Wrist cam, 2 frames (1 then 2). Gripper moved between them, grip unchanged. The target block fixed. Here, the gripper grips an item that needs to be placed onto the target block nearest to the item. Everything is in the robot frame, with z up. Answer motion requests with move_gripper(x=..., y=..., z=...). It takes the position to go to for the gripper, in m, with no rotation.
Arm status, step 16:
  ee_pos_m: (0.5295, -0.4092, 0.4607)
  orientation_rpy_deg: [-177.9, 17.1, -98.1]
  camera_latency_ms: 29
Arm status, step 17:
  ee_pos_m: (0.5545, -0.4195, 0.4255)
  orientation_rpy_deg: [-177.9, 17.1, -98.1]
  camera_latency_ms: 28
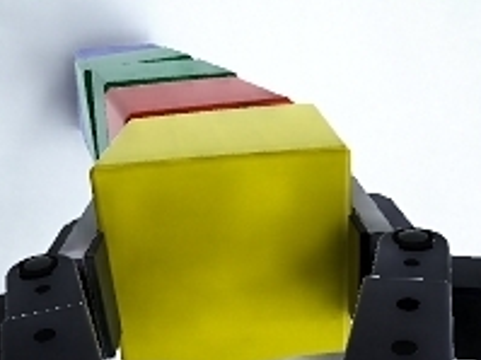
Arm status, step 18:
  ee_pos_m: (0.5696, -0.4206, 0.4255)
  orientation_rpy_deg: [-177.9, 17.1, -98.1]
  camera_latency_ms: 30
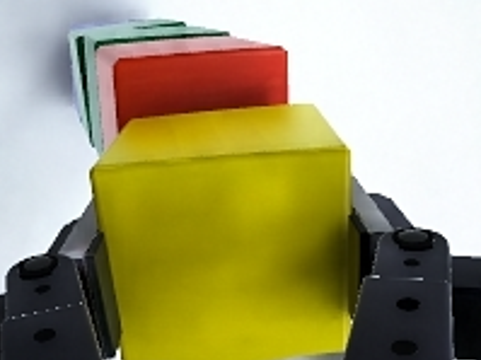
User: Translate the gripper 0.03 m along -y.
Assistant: move_gripper(x=0.5696, y=-0.4506, z=0.4255)
